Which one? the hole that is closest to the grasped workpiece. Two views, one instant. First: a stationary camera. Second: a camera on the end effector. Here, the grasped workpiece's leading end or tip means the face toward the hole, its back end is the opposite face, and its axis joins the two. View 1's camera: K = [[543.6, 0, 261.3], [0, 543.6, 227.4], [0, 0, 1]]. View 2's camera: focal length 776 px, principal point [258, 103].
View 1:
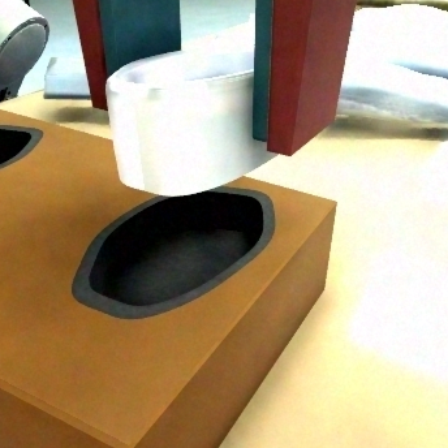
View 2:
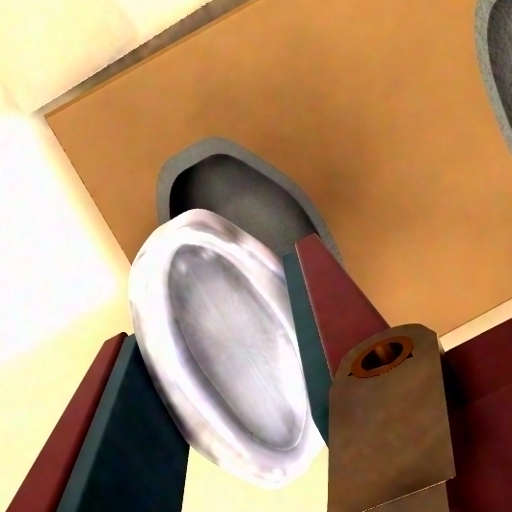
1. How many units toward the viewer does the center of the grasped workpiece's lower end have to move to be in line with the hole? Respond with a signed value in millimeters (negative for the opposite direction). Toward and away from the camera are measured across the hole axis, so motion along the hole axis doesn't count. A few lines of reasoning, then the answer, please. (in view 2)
View 2: leading end at [237, 327], hole at [254, 261]
View 1: leading end at [214, 141], hole at [183, 237]
Let g be the gap along the axis, d the offset away from view 2's camera, and s the offset to the right in view 2
s ≈ -3.6 mm
In view 2 it looks 11.8 mm out along the axis: 0.29 g + 0.96 d + 0.03 s = 11.8
In view 1 it looks 18.8 mm out along the axis: 0.84 g + 0.25 d + 0.48 s = 18.8
Solving: g = 22.8 mm, d = 5.5 mm
Answer: 5.5
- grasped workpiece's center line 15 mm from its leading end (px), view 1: [213, 64]
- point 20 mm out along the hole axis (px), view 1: [181, 152]
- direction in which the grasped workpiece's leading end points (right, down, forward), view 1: [-0.03, 0.84, 0.53]
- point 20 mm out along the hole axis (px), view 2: [255, 293]
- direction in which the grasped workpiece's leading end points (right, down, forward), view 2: [-0.02, -0.06, 1.00]
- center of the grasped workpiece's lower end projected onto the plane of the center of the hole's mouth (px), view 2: [237, 286]
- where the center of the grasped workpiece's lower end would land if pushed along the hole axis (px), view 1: [213, 237]
